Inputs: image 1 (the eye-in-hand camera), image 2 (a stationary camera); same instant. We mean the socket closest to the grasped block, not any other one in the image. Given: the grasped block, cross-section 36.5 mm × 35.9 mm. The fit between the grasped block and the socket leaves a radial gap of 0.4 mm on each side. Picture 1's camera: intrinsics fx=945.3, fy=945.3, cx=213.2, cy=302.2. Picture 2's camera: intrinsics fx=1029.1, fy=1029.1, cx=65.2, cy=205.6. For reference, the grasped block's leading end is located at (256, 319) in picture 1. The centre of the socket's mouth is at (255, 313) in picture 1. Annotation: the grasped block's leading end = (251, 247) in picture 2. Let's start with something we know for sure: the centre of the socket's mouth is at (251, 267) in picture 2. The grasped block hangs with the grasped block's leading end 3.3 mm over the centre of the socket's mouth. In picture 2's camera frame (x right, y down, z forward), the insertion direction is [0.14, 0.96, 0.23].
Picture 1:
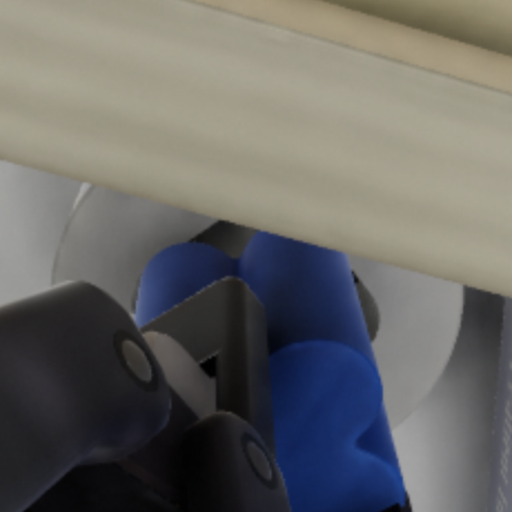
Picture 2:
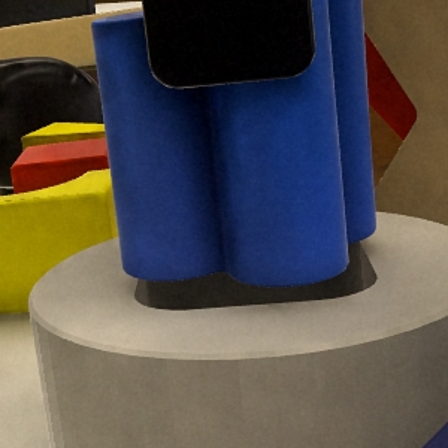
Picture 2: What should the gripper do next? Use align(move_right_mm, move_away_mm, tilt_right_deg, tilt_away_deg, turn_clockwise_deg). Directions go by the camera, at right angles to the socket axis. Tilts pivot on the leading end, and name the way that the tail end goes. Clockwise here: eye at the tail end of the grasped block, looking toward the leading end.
align(-0.3, -0.3, 0, 1, -22)

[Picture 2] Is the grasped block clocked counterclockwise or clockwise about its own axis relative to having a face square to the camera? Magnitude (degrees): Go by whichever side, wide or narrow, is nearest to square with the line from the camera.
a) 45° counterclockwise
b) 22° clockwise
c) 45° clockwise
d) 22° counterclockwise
b
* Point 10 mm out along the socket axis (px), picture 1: (256, 340)
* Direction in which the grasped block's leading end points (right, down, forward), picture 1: [0.01, -0.48, 0.88]
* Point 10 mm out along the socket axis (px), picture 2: (245, 208)
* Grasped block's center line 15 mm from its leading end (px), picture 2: (242, 158)
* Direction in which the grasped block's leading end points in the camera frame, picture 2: [0.14, 0.96, 0.24]
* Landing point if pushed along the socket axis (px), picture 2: (252, 266)
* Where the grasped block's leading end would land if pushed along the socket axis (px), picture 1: (256, 310)
